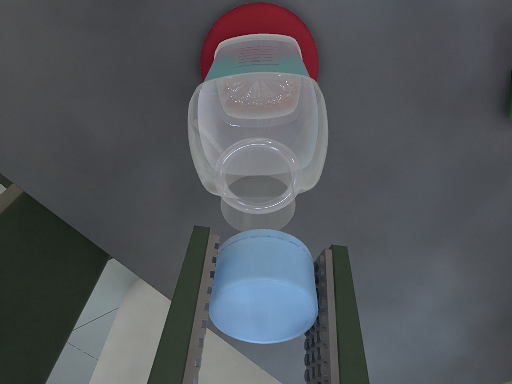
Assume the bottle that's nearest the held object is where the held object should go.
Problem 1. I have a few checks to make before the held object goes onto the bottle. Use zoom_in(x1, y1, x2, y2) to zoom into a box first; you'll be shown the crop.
zoom_in(150, 100, 410, 360)
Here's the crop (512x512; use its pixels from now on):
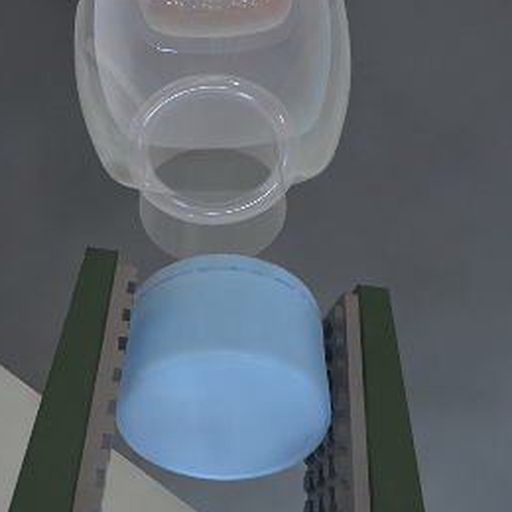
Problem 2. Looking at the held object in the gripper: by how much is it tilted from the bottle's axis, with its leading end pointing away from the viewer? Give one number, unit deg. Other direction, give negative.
-2
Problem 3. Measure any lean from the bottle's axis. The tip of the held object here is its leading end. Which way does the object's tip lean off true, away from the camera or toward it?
Toward
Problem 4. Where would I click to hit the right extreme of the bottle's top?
[301, 155]
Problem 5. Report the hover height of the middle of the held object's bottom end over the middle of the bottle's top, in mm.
30.3 mm
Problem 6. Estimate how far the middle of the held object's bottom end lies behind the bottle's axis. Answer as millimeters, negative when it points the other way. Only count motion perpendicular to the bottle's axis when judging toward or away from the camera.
13.2
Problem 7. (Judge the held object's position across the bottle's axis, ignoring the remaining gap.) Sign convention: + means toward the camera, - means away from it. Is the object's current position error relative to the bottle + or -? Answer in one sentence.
The error is -.
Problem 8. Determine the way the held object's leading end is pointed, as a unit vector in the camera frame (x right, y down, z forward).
[0.03, -0.60, 0.80]
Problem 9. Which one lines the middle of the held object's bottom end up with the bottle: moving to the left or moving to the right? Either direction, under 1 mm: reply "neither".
left
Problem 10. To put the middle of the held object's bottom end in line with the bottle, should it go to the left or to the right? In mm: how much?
left, 1.7 mm
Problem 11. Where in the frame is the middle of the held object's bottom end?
[223, 323]
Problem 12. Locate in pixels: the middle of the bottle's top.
[213, 156]
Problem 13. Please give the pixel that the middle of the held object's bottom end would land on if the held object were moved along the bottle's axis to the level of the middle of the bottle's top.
[222, 211]
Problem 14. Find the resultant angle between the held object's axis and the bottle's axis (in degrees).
3°
